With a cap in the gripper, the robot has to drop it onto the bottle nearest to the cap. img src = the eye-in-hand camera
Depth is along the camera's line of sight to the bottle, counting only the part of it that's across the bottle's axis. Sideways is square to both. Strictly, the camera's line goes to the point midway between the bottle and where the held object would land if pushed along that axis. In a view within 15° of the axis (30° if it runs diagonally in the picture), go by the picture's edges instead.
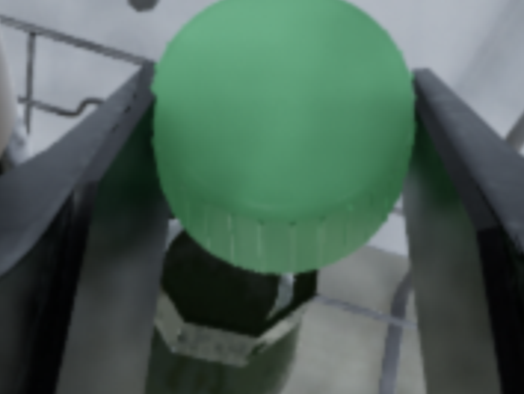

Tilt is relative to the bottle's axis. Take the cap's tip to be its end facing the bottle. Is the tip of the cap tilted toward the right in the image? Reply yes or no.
yes
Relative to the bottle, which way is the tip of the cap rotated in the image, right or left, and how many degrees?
Right, 11 degrees
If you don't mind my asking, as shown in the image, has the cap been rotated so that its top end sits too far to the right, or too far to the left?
Its top end sits 11° too far to the left.
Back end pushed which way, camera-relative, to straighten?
Away from the camera.
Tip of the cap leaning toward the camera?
No
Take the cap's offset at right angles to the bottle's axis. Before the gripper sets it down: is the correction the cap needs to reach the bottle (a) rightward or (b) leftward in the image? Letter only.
b
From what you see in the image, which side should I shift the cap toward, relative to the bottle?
The left
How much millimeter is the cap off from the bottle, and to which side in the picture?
1.0 mm to the right
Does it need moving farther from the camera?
No.
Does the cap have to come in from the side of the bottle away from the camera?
Yes
